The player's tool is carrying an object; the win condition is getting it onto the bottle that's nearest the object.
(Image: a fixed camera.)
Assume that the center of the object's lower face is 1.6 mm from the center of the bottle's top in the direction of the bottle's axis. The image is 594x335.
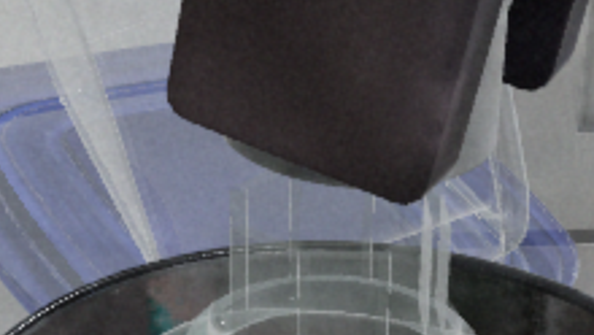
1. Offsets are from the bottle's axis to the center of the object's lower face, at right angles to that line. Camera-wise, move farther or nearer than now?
Nearer
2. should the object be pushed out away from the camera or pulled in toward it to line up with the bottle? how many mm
pulled in toward the camera, 11 mm
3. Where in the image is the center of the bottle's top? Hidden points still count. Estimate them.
[338, 206]
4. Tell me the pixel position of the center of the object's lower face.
[357, 129]
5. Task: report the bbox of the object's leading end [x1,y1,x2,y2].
[217, 75, 496, 191]
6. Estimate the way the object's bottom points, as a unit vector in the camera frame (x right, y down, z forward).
[-0.07, 0.87, 0.49]
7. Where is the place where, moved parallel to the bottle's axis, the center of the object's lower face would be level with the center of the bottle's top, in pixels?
[356, 147]
